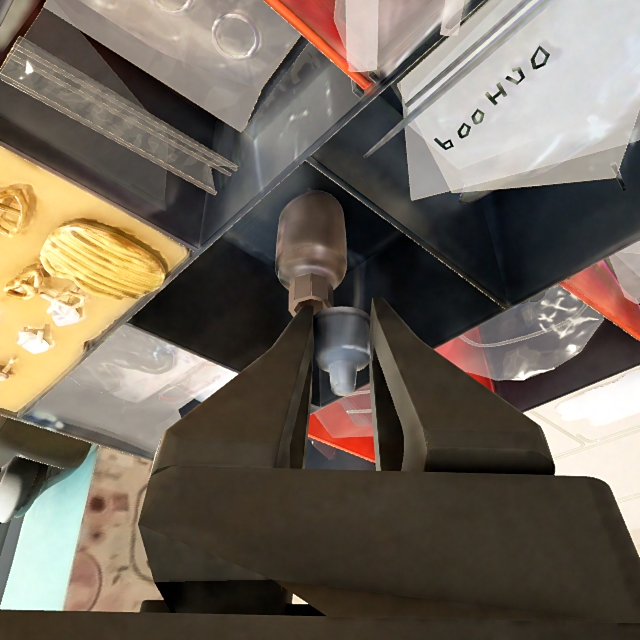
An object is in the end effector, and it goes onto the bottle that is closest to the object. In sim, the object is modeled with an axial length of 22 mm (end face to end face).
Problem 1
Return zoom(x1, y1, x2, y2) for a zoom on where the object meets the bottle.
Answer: zoom(260, 260, 420, 420)
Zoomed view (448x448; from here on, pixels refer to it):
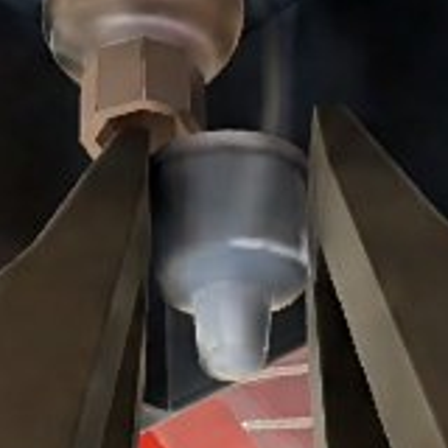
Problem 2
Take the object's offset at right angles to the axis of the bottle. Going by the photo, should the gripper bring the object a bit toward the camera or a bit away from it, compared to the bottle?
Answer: A bit toward the camera, 1 mm.
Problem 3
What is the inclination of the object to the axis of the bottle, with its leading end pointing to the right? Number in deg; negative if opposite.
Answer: 1
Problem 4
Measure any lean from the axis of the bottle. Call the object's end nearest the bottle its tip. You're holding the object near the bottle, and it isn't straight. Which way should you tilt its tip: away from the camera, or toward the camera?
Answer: away
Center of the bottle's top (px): (143, 139)
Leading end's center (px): (225, 170)
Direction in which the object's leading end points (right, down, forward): [-0.01, -0.86, 0.50]
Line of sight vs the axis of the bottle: 52°
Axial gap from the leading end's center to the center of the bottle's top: 3 mm
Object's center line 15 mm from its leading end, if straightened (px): (231, 295)
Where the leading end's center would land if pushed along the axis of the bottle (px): (224, 145)
